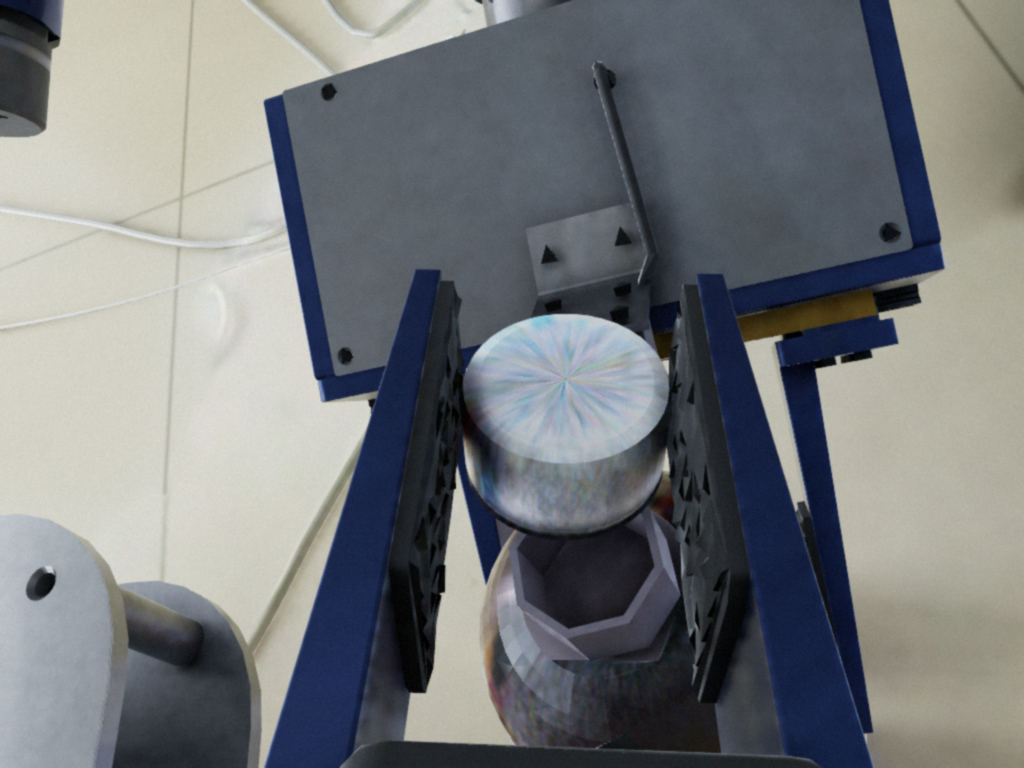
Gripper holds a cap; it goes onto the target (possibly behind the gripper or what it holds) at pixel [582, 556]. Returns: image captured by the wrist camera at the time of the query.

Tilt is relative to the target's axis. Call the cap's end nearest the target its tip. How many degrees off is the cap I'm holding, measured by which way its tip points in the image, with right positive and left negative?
-16°

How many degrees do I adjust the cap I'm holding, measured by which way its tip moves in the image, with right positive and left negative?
16°

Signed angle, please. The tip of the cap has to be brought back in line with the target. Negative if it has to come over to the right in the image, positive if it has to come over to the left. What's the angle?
-16°

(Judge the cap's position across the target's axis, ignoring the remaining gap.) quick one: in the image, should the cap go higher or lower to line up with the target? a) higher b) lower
b

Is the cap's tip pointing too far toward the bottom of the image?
Yes
